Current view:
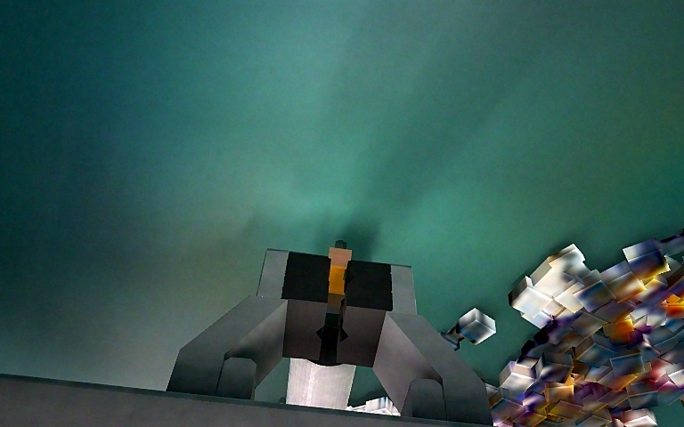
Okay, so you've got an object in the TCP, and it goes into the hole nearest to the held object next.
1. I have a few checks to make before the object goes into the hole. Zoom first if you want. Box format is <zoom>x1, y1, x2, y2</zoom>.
<zoom>270, 250, 410, 390</zoom>
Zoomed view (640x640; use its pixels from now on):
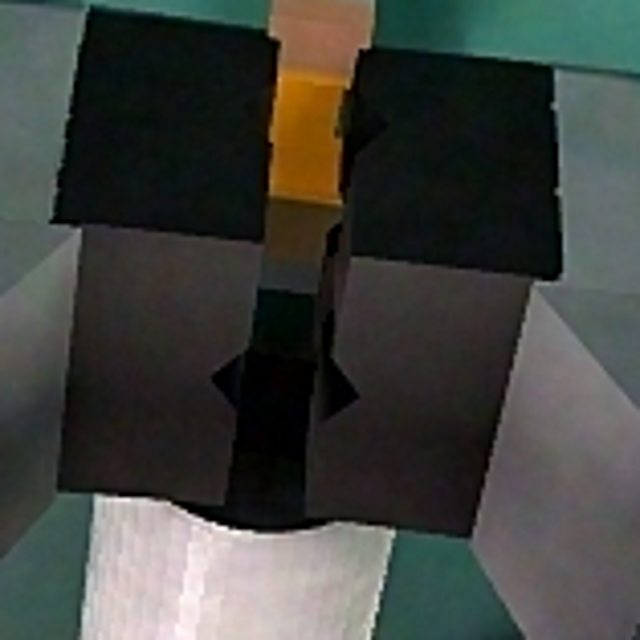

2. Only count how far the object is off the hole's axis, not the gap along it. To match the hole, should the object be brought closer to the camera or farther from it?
Closer

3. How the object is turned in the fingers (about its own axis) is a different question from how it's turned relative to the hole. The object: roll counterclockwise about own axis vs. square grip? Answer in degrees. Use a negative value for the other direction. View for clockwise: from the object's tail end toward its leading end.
-1

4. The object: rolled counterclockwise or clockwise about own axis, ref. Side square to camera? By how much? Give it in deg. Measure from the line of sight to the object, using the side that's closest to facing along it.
counterclockwise, 3°
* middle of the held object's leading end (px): [282, 259]
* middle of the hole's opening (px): [262, 403]
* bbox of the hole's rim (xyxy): [195, 353, 328, 454]
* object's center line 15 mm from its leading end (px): [316, 53]
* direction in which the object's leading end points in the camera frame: [-0.12, 0.76, 0.63]
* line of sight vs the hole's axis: 38°
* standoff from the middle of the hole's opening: 6.7 mm
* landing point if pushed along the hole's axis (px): [269, 342]
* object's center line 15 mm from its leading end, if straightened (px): [316, 54]
